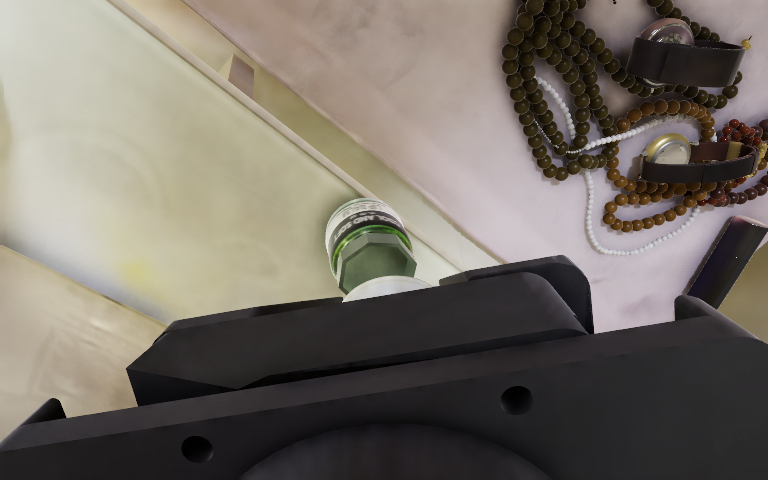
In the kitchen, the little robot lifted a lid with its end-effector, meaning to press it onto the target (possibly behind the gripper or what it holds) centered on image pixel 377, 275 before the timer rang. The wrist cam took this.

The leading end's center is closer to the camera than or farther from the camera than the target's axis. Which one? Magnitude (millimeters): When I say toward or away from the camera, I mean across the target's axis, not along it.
0.2 mm closer
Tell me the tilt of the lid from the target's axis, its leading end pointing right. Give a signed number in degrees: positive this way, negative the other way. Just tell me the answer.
10
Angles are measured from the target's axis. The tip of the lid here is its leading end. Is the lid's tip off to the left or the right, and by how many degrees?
The right, 10°
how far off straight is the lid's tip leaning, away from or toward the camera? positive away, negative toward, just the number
-5°
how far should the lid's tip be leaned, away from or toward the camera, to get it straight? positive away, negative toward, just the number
+5°
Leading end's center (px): (392, 315)
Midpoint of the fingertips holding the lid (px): (394, 308)
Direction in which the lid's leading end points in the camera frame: [-0.06, -0.62, 0.78]
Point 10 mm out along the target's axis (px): (383, 293)
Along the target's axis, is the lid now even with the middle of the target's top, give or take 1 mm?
No
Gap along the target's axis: 21.6 mm
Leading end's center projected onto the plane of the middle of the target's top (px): (378, 274)
